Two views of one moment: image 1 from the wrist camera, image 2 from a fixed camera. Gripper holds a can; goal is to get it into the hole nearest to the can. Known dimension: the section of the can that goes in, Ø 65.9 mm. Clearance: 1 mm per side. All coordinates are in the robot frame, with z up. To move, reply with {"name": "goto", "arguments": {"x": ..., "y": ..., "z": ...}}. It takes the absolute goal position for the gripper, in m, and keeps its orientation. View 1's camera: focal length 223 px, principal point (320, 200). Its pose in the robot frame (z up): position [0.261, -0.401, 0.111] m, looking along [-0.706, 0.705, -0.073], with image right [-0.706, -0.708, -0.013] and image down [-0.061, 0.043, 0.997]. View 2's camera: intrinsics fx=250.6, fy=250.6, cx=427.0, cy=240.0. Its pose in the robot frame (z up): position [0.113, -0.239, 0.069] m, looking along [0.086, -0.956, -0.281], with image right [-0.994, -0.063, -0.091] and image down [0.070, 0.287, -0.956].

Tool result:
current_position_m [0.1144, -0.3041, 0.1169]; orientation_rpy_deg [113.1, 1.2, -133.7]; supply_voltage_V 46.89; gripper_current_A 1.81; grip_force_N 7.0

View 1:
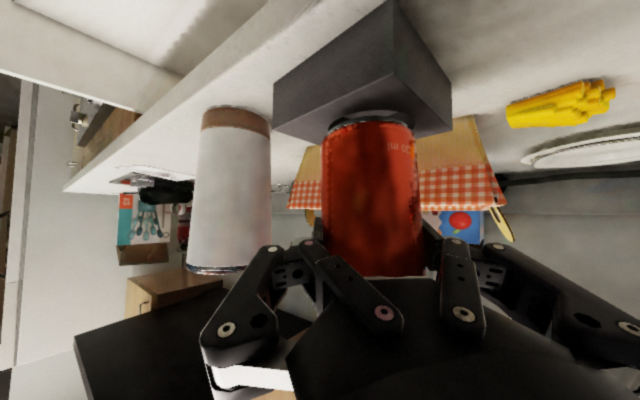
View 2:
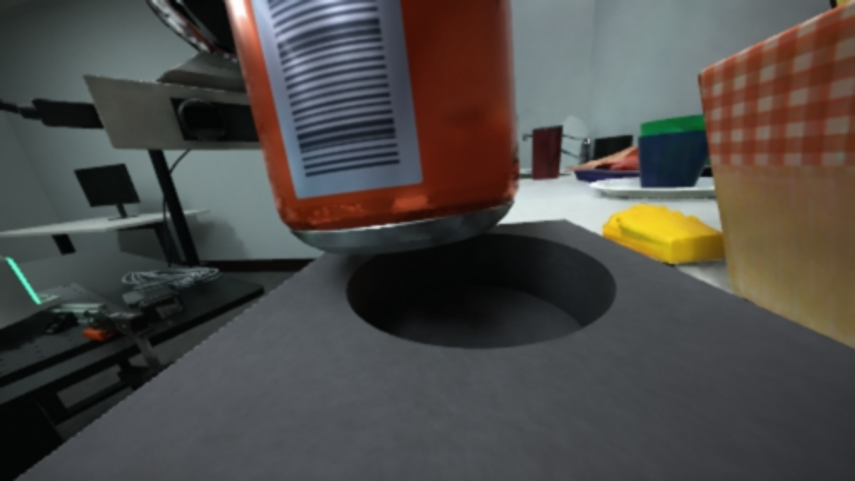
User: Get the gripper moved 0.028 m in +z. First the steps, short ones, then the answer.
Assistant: Now at [0.1144, -0.3041, 0.1169]
Move by [0.0000, 0.0000, 0.0280]
x: 0.1144 + 0.0000 = 0.1144
y: -0.3041 + 0.0000 = -0.3041
z: 0.1169 + 0.0280 = 0.1449
Answer: {"name": "goto", "arguments": {"x": 0.1144, "y": -0.3041, "z": 0.1449}}
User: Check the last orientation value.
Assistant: [113.1, 1.2, -133.7]
